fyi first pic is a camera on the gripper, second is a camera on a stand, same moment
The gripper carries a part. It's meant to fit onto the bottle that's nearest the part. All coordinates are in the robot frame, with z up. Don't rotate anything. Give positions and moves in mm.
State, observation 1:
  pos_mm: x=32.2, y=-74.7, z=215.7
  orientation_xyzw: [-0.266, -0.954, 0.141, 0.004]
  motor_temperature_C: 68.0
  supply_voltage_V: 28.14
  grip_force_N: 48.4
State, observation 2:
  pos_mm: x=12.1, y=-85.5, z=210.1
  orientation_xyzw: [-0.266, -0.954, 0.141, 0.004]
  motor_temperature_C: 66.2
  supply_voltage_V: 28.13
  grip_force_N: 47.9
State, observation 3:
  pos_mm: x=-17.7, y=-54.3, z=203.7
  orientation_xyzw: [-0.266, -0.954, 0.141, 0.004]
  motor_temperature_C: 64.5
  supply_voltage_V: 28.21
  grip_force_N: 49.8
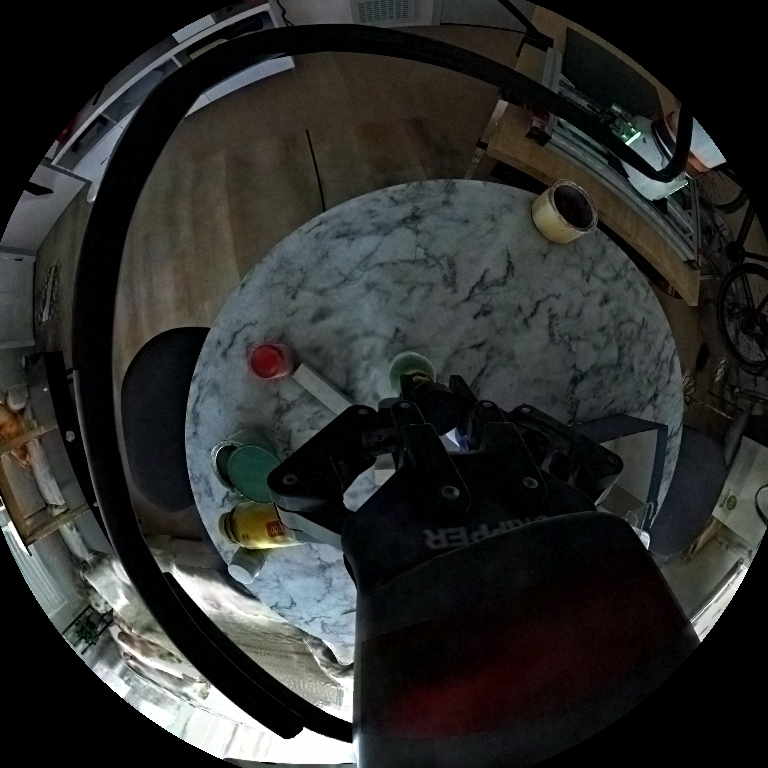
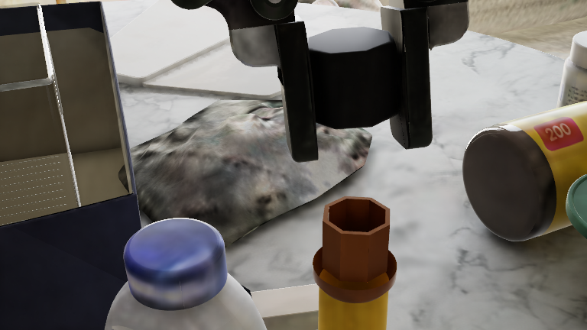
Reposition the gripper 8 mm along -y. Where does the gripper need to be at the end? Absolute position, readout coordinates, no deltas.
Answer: x=-17.7, y=-62.3, z=203.7
